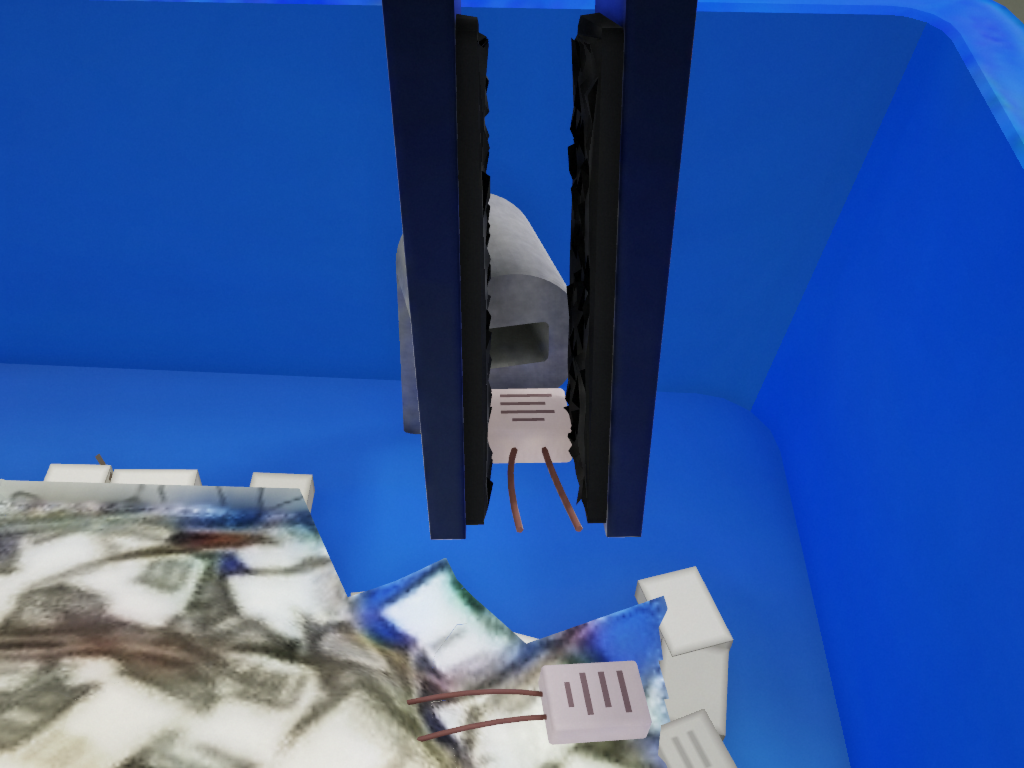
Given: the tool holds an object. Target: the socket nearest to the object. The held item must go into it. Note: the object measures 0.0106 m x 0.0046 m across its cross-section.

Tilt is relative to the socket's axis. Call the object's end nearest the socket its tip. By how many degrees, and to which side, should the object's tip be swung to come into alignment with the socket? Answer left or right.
6 degrees, left
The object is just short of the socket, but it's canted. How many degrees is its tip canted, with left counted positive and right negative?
-6°
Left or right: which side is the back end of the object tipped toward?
Left
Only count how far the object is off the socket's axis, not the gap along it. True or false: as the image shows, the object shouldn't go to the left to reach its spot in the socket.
True
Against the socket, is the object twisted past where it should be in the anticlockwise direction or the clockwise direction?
clockwise
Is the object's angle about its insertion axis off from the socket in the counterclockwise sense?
No.
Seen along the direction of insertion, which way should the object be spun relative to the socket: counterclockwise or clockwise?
It should be spun counterclockwise.
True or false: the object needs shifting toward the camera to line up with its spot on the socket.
True
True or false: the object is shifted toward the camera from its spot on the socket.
False
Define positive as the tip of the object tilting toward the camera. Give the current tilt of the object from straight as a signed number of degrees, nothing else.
-17
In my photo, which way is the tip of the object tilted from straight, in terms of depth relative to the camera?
Away from the camera
